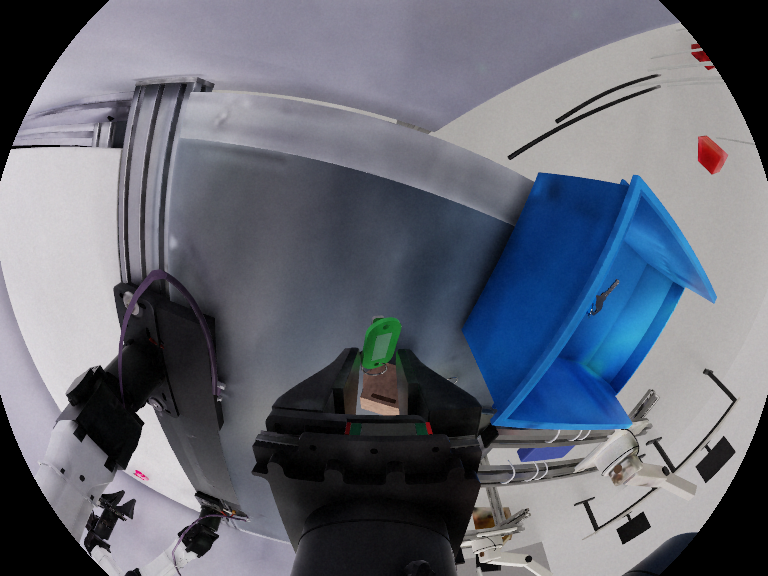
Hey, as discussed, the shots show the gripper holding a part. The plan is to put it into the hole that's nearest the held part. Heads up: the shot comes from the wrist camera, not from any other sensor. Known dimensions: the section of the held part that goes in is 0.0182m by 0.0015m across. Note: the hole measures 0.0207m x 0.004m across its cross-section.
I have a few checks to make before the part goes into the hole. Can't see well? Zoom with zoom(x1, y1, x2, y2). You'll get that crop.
zoom(270, 280, 410, 420)
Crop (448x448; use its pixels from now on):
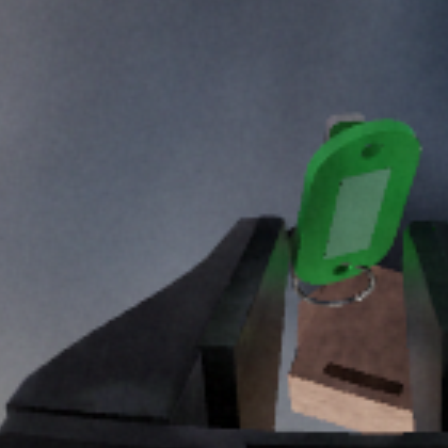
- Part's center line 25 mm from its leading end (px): (343, 243)
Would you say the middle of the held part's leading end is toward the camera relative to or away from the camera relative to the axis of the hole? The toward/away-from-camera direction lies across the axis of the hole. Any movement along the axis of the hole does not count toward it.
Away
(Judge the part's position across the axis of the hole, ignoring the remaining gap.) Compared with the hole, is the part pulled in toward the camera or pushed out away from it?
Pushed out
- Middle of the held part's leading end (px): (329, 305)
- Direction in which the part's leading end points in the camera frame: [-0.14, 0.74, 0.65]
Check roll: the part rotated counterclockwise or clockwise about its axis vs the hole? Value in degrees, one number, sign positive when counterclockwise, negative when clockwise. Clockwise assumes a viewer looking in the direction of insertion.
22.3
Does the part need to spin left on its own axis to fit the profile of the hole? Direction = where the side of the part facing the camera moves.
Yes
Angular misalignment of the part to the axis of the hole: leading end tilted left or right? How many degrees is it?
7.3 degrees left
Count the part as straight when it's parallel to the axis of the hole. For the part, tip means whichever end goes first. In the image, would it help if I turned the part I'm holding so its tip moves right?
Yes
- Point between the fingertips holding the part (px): (345, 284)
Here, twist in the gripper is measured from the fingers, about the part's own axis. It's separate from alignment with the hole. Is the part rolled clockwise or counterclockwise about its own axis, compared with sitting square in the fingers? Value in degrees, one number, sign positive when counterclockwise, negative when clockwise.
4.1
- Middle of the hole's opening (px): (363, 379)
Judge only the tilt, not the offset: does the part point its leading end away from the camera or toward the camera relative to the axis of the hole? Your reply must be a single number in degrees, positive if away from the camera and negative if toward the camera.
-1.4
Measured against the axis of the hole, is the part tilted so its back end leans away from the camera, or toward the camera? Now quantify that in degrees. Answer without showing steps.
1.4 degrees away
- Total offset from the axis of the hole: 0.0090 m
